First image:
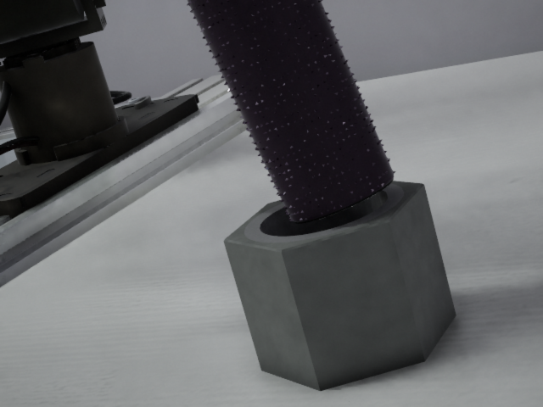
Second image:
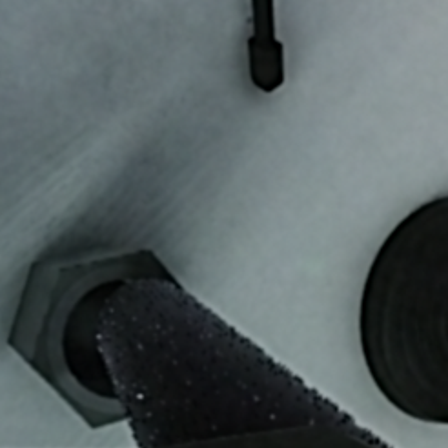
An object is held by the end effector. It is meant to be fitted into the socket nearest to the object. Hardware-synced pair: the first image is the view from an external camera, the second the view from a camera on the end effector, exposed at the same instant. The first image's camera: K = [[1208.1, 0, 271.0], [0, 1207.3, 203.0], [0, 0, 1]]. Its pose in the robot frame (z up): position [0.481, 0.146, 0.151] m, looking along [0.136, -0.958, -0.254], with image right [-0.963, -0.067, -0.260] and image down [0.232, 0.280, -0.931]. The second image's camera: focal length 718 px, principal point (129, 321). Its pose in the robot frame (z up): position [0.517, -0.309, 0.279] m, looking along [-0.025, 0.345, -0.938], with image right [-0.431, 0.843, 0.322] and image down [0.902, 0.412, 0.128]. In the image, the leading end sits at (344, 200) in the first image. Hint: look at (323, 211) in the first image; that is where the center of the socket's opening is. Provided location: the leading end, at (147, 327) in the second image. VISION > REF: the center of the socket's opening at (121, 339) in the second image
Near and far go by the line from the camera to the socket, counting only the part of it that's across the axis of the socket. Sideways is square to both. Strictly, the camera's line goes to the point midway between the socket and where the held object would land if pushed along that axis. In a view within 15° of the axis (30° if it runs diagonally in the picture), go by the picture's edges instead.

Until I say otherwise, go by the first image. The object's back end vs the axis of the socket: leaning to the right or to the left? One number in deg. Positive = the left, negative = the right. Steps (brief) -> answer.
Leading end at (344, 200)
50 mm back along its center line: (278, 53)
If it were straight, that would be at (303, 46)
The difference has a component of 26.3 px to the left
At about 3.3 px/mm, that's 26.3 / 3.3 = 8.0 mm
Its back end leans asin(8.0 / 50) = 9° that way, so its leading end points to the right
So: +9
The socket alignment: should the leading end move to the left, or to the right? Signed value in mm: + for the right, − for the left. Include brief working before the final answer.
Leading end at (344, 200), socket at (323, 211)
Gap along the axis ≈ 3.3 mm
Pushed straight in, it lands at (346, 210)
Its miss has a component of 22.6 px to the right
Scale that way ≈ 3.18 px/mm
Offset = 22.6 / 3.18 = 7.1 mm
So: -7.1
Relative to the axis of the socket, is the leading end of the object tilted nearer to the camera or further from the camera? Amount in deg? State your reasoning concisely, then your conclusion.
If it were straight, the object would be seen about 75° from end-on
It's seen about 81° from end-on
Its back end leans 81 - 75 = 6° further from the camera, so its leading end points nearer to the camera
So: nearer, 6 deg
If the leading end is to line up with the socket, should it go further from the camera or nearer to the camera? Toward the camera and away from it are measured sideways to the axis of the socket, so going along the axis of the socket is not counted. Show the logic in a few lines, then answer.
The first image: leading end at (344, 200), socket at (323, 211)
The second image: leading end at (147, 327), socket at (121, 339)
Let g be the gap along the axis, d the offset away from the first image's camera, and s the offset to the right in the first image
s ≈ 7.1 mm
In the first image it looks 1.5 mm out along the axis: 0.96 g + 0.27 d = 1.5
In the second image it looks 6.0 mm out along the axis: 0.35 g - 0.93 d - 0.09 s = 6.0
Solving: g = 3.2 mm, d = -5.9 mm
So: further
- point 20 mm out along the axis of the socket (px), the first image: (307, 151)
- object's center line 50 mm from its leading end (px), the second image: (180, 371)
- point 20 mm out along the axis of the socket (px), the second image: (141, 349)
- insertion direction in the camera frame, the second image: [-0.32, -0.13, 0.94]
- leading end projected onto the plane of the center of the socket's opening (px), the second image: (143, 326)
